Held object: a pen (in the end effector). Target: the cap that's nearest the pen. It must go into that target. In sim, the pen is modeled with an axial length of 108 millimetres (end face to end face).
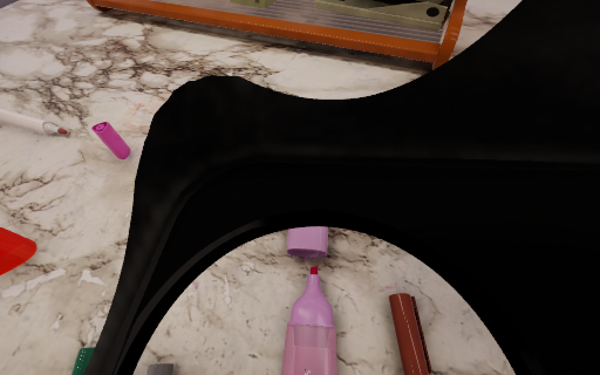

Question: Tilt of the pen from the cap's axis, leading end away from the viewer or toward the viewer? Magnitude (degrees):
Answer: 1° away
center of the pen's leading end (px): (314, 265)
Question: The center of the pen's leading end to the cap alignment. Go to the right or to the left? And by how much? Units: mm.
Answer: 5.0 mm left
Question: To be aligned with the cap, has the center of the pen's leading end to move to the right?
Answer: no
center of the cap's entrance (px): (306, 253)
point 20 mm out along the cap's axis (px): (303, 289)
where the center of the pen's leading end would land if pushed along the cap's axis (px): (315, 255)
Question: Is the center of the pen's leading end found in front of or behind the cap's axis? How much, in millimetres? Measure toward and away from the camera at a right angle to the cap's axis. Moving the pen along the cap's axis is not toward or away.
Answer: 1.6 mm behind
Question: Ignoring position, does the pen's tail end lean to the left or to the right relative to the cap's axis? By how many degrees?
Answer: 1° right
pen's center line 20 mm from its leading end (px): (312, 303)
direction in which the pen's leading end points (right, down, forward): [0.08, -0.83, 0.55]
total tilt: 2°
